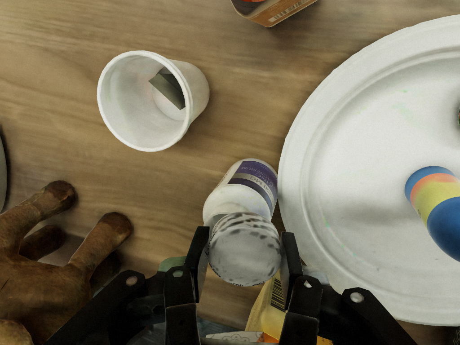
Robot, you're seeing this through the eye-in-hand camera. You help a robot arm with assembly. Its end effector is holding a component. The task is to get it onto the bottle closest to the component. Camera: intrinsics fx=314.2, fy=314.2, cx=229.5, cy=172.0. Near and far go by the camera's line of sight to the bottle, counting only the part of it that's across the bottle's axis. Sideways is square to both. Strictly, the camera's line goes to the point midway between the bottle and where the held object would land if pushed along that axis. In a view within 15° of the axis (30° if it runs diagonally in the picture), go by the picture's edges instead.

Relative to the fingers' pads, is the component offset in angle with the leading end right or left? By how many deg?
right, 1 degree
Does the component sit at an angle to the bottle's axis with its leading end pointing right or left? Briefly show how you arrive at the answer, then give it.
Leading end at (245, 239)
10 mm back along its center line: (244, 249)
If it were straight, that would be at (241, 249)
The difference has a component of 3.1 px right
At about 1.86 px/mm, that's 3.1 / 1.86 = 1.7 mm
Its rear end leans asin(1.7 / 10) = 10° that way, so its leading end points left
Answer: left
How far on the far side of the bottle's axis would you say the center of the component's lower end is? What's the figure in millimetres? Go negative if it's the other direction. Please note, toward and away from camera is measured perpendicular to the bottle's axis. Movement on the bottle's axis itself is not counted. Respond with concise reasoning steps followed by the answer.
Leading end at (245, 239), bottle at (227, 234)
Gap along the axis ≈ 6.7 mm
Pushed straight on, it lands at (247, 233)
Its miss has a component of 10.3 px to the near side
Scale that way ≈ 1.4 px/mm
Offset = 10.3 / 1.4 = 7.4 mm
Answer: -7.4
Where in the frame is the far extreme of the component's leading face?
(233, 264)
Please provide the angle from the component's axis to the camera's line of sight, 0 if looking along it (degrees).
34 degrees
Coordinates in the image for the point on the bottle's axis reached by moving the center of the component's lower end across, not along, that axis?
(224, 241)
